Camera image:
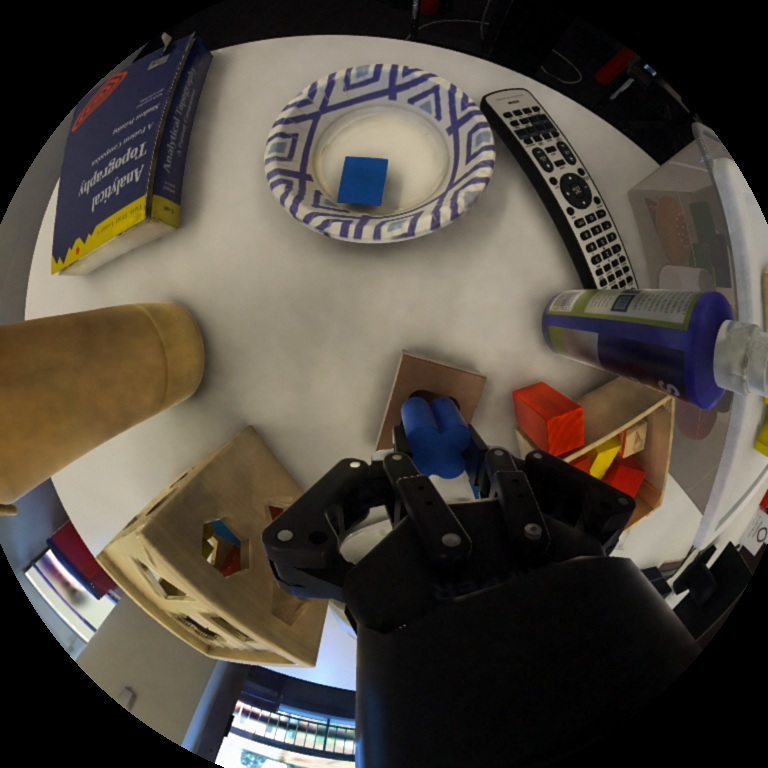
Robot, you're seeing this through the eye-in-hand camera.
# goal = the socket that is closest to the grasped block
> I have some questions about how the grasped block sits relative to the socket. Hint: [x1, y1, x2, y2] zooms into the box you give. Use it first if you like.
[380, 360, 500, 480]
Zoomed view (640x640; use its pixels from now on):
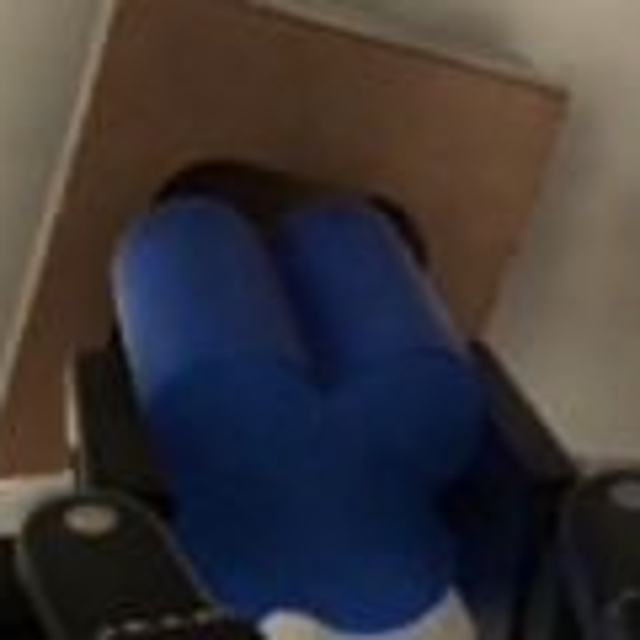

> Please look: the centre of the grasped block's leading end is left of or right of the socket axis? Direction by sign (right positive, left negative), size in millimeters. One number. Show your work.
Leading end at (253, 330), socket at (266, 314)
Gap along the axis ≈ 4.5 mm
Pushed straight in, it lands at (249, 316)
Its miss has a component of 17.0 px left
Scale that way ≈ 7.81 px/mm
Offset = 17.0 / 7.81 = 2.2 mm
Final answer: -2.2

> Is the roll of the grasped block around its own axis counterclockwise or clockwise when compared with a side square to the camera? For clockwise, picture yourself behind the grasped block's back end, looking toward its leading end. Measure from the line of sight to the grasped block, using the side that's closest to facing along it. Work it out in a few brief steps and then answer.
Across its leading end, its midline runs from (108, 329) to (393, 329)
Square to the camera, that would run from (116, 375) to (390, 283)
So it's rolled about 21° clockwise
Final answer: Clockwise

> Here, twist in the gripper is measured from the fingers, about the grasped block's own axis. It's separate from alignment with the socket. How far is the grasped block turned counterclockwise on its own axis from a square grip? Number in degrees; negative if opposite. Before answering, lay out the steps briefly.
Across its leading end, its midline runs from (108, 329) to (393, 329)
Square in the fingers, that would run from (108, 330) to (393, 328)
So it's rolled about 1° clockwise
Final answer: -1

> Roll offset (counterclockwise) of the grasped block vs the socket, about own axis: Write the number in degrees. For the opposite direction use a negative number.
13

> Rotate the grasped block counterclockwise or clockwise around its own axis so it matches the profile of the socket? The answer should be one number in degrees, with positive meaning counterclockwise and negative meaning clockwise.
-13

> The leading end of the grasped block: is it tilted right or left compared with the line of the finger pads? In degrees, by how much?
0°

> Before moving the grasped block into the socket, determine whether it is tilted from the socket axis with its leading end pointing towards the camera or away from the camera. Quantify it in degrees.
6° towards

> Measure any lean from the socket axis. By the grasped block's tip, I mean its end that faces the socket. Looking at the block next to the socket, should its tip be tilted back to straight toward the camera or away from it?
Its tip should be tilted back away from the camera.

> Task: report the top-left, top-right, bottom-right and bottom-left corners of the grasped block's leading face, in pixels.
(116, 193), (411, 197), (375, 451), (102, 453)

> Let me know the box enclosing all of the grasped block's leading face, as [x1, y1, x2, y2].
[102, 193, 411, 453]

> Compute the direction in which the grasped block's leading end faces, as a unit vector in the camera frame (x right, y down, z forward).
[-0.02, -0.35, 0.94]

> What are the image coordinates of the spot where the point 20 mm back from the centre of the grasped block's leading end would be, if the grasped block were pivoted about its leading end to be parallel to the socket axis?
(271, 398)

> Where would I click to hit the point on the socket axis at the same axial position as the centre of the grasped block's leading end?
(270, 327)

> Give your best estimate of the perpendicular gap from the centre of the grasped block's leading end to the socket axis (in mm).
2.2
